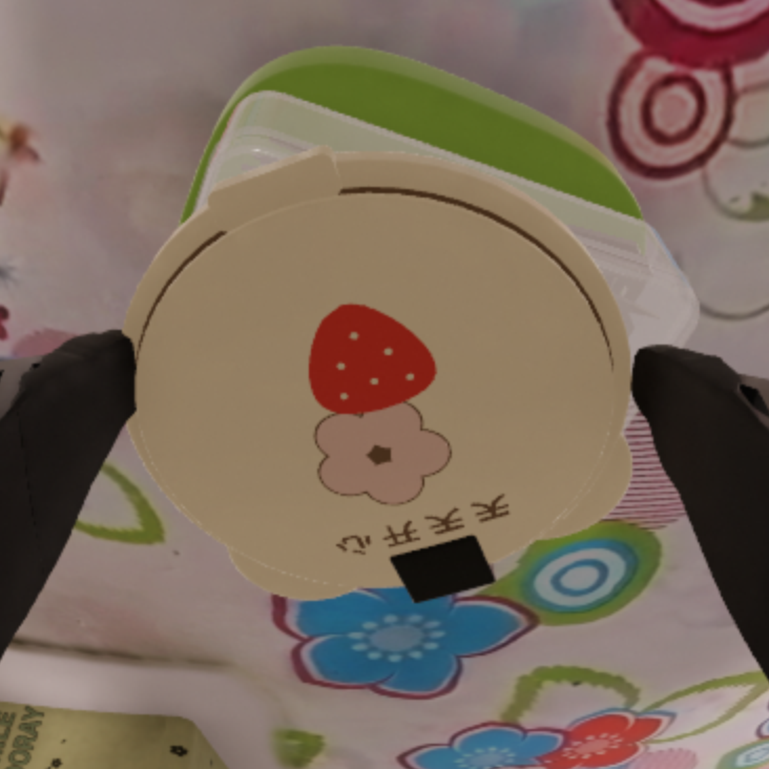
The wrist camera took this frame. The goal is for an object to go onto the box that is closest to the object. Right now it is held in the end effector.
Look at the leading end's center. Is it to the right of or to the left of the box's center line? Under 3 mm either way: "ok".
left

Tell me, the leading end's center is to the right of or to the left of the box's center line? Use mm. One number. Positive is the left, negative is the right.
7

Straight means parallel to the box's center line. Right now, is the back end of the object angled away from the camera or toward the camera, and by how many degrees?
Toward the camera, 7 degrees

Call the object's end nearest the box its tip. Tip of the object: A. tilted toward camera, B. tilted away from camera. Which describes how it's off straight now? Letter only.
B

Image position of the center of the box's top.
(423, 359)

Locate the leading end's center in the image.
(382, 408)

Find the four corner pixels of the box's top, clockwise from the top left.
(220, 127), (719, 298), (565, 511), (136, 398)

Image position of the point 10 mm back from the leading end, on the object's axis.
(383, 447)

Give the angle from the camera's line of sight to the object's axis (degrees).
36

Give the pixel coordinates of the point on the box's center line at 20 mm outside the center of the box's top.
(431, 440)

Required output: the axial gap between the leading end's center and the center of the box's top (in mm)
12

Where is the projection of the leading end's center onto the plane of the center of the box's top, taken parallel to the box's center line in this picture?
(381, 360)

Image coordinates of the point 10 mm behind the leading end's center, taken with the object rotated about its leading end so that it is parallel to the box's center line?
(384, 452)
